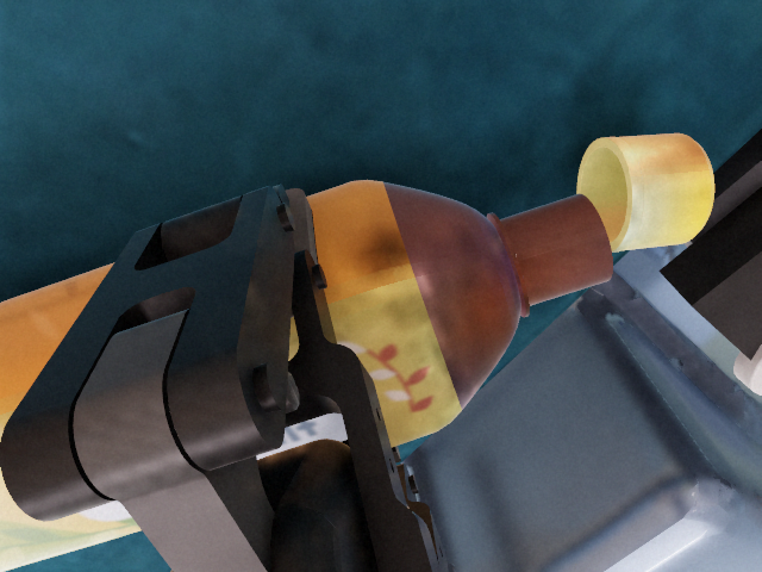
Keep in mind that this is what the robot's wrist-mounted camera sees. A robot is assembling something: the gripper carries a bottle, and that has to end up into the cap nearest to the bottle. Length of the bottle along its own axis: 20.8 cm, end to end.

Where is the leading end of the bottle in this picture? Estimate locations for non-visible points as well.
(592, 237)
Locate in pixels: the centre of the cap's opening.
(602, 196)
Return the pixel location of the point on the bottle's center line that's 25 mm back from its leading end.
(504, 266)
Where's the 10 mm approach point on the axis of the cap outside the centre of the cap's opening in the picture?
(566, 199)
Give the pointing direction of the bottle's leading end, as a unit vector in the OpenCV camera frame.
[0.95, -0.32, -0.05]
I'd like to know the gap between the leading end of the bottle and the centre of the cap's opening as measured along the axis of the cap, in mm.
4.0
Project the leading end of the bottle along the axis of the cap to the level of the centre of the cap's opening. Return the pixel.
(606, 236)
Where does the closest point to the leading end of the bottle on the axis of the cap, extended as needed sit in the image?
(587, 197)
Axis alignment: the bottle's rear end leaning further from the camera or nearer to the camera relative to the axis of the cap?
further
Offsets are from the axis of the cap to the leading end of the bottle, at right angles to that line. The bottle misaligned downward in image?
Yes
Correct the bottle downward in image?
No
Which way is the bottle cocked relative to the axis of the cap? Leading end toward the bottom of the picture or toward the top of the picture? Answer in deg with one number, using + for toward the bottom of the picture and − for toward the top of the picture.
-13
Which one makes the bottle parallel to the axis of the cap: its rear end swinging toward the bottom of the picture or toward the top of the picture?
up
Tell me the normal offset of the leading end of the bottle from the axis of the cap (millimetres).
11.0
